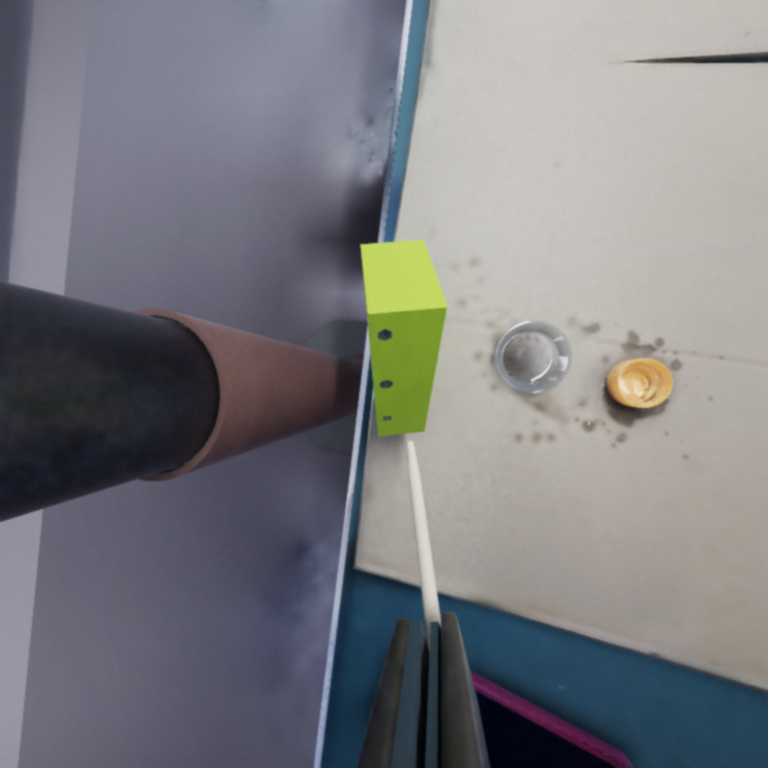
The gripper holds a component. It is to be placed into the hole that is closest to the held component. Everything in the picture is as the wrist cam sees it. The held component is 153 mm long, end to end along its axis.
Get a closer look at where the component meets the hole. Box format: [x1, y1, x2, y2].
[310, 340, 470, 500]
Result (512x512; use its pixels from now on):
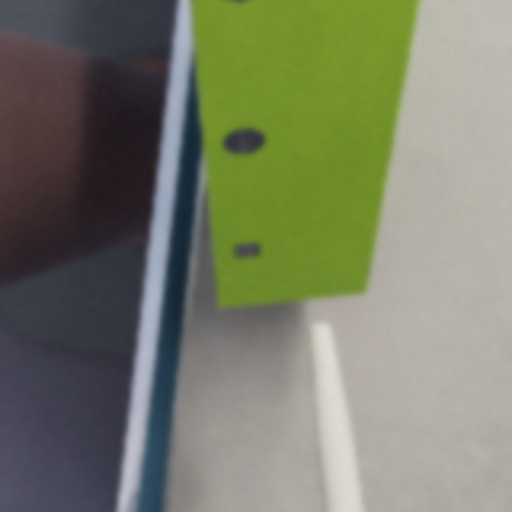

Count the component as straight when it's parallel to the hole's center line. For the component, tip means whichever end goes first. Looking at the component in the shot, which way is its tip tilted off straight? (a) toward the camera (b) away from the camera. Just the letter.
b

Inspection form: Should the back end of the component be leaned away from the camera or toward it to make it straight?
The back end should be leaned 13° away from the camera.

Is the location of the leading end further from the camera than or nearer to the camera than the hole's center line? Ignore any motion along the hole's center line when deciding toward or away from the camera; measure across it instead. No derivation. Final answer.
Further

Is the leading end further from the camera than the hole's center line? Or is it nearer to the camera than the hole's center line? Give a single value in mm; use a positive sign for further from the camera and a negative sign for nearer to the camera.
9.3

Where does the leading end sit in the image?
(319, 327)

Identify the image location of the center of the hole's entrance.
(244, 141)

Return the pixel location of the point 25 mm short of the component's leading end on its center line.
(340, 490)

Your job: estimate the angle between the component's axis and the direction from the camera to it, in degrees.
52°

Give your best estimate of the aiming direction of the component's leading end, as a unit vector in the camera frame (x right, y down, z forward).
[-0.04, -0.65, 0.76]

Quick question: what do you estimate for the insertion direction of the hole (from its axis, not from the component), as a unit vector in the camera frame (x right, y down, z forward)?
[-0.10, -0.80, 0.60]

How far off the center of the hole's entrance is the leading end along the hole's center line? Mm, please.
27.7 mm

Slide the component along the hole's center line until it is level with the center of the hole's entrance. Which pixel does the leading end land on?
(292, 169)
